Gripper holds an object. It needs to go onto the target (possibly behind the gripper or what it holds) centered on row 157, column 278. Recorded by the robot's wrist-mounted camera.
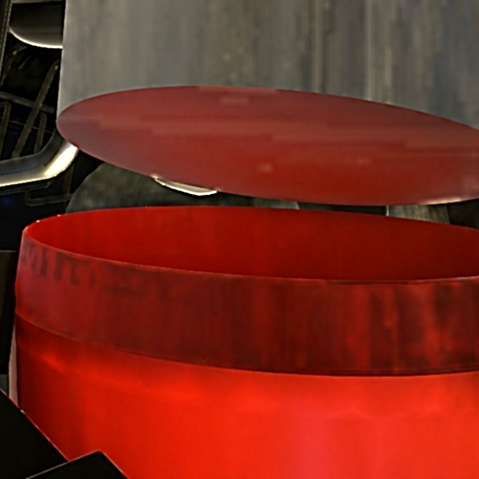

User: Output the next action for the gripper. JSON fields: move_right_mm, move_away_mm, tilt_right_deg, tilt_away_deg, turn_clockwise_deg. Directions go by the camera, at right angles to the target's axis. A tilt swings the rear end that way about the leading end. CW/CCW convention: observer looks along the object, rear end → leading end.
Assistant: {"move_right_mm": 0.2, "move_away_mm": -0.6, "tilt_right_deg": -4, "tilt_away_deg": -17, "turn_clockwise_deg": 0}

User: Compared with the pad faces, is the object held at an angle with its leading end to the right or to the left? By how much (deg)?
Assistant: 1 degree right

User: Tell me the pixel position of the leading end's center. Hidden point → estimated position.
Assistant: (271, 233)

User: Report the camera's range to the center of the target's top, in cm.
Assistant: 15.0 cm

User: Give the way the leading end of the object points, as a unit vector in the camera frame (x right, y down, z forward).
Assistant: [0.02, -1.00, 0.04]

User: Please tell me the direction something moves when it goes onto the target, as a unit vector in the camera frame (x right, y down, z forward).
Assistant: [0.15, -0.94, 0.31]

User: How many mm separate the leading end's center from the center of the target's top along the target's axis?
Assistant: 11.2 mm

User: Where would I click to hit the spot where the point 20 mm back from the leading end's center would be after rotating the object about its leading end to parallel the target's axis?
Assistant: (259, 378)

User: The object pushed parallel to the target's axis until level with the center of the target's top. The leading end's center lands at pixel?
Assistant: (277, 158)

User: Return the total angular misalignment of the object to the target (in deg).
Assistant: 18
